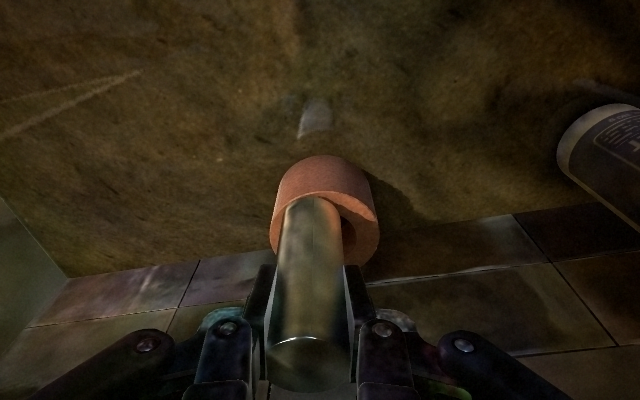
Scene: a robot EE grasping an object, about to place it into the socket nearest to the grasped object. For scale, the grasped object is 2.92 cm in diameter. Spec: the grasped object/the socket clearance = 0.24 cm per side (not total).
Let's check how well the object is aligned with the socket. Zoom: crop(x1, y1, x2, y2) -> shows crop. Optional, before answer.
crop(150, 30, 520, 400)
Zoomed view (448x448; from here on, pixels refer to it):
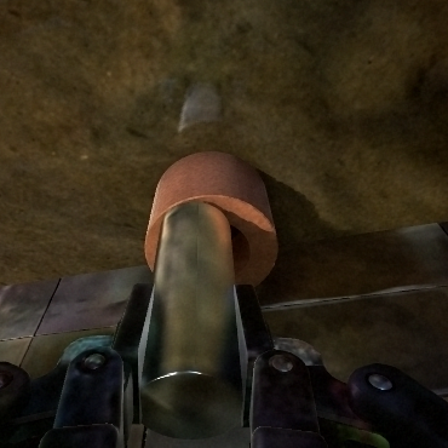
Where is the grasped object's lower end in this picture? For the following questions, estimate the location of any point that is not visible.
[195, 230]
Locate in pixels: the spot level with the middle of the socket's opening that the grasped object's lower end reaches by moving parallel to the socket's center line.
[195, 228]
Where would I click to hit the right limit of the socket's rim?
[250, 253]
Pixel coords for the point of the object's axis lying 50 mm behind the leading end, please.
[192, 324]
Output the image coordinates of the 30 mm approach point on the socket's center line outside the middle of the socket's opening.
[211, 303]
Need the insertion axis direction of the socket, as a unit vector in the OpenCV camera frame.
[0.01, -0.54, 0.84]
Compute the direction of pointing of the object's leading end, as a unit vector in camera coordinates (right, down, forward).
[0.00, -0.53, 0.85]
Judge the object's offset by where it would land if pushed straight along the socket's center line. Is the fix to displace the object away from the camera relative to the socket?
Yes
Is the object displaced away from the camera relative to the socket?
No
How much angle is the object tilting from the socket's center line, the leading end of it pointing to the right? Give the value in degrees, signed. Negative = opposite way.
0
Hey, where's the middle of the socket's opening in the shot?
[211, 252]
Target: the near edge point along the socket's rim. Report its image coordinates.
[212, 220]
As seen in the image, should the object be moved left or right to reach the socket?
Right
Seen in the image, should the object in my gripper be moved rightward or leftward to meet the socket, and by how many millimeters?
Rightward, 7 mm
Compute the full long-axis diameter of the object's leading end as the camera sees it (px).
70 px
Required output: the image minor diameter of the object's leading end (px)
57 px
